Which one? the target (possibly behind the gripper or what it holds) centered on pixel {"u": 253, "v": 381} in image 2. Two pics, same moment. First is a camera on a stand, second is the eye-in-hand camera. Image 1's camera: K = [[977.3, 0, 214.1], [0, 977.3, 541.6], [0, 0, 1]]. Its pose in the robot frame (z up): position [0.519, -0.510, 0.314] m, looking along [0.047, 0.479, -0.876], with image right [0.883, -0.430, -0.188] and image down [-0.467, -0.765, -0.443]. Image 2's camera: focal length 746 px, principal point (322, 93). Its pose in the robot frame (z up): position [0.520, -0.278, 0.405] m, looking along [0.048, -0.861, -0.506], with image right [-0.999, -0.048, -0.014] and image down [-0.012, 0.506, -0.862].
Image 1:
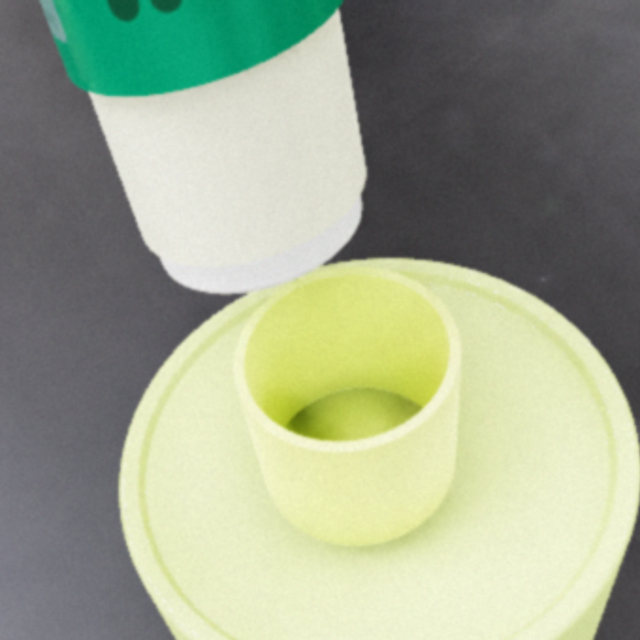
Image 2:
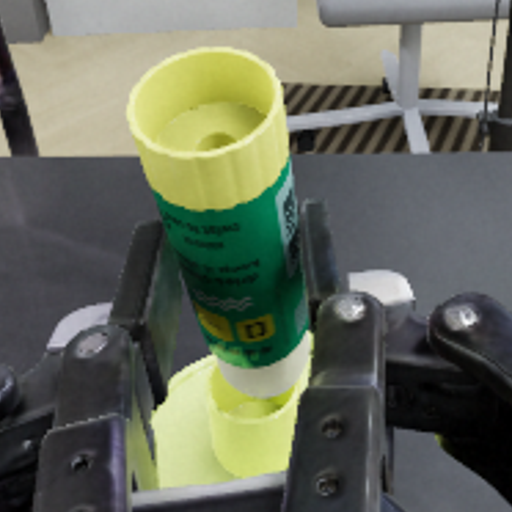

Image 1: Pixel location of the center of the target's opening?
(344, 354)
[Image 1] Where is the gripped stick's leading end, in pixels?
(260, 233)
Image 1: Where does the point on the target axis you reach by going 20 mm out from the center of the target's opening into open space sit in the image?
(332, 250)
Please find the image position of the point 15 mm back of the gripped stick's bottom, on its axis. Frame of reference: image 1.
(228, 114)
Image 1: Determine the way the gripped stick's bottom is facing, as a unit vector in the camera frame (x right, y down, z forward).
[0.27, 0.64, 0.72]
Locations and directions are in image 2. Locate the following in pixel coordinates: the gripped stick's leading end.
(265, 357)
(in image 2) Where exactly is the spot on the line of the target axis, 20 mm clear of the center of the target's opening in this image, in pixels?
(249, 337)
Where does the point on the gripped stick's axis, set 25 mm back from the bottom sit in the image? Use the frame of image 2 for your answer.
(255, 315)
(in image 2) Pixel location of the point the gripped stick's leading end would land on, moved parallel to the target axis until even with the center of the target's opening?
(268, 401)
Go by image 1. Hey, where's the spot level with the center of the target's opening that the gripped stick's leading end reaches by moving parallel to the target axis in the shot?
(281, 337)
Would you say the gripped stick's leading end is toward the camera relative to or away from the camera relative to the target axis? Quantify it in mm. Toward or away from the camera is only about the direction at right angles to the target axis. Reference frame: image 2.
toward, 8 mm
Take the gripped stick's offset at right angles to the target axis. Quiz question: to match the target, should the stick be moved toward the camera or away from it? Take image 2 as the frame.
Away from it
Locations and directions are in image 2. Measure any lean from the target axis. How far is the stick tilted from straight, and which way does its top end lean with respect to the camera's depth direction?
14 degrees, top end toward the camera
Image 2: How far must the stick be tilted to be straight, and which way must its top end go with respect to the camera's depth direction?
14 degrees, top end away from the camera
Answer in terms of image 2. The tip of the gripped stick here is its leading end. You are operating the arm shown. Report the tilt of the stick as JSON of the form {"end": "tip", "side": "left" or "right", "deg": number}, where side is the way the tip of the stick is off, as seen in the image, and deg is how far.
{"end": "tip", "side": "right", "deg": 4}
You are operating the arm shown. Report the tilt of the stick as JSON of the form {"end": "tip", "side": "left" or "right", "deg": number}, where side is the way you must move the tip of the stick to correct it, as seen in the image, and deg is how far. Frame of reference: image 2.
{"end": "tip", "side": "left", "deg": 4}
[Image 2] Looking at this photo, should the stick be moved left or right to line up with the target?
It should be moved left.
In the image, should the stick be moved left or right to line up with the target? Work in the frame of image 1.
Right
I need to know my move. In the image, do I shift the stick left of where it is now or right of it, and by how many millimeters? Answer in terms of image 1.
Right of it, 8 mm
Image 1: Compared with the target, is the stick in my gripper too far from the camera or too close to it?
It's too far from the camera.
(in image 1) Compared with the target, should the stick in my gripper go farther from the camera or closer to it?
It should go closer to the camera.
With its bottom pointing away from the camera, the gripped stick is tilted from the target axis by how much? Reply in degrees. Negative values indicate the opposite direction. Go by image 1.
-14
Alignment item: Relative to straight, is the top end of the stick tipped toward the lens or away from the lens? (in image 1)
The top end is tipped 14° away from the lens.
